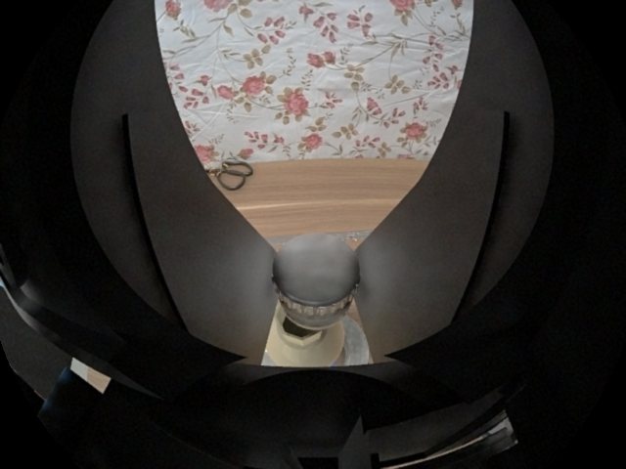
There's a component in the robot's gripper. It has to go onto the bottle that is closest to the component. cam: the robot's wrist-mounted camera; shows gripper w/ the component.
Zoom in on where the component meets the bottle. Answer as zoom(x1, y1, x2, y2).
zoom(230, 240, 400, 410)
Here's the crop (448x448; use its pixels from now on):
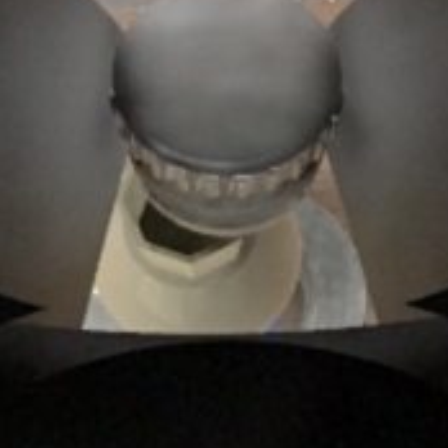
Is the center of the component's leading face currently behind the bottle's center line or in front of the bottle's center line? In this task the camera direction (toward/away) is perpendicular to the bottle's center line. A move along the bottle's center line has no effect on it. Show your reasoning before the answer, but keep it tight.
Lower end at (226, 149), bottle at (186, 195)
Gap along the axis ≈ 14.6 mm
Pushed straight on, it lands at (225, 172)
Its miss has a component of 19.2 px away from the viewer
Scale that way ≈ 4.75 px/mm
Offset = 19.2 / 4.75 = 4.0 mm
Answer: behind
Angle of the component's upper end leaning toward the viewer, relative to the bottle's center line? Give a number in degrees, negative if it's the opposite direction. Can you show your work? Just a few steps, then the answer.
If it were straight, the component would be seen about 19° from end-on
It's seen about 24° from end-on
Its upper end leans 24 - 19 = 5° away from the viewer, so its lower end points toward the viewer
Answer: -5
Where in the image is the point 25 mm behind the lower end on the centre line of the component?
(226, 78)
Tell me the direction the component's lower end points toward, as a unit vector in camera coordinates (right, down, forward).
[0.01, 0.64, 0.77]
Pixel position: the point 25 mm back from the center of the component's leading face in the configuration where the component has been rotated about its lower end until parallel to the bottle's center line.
(227, 91)
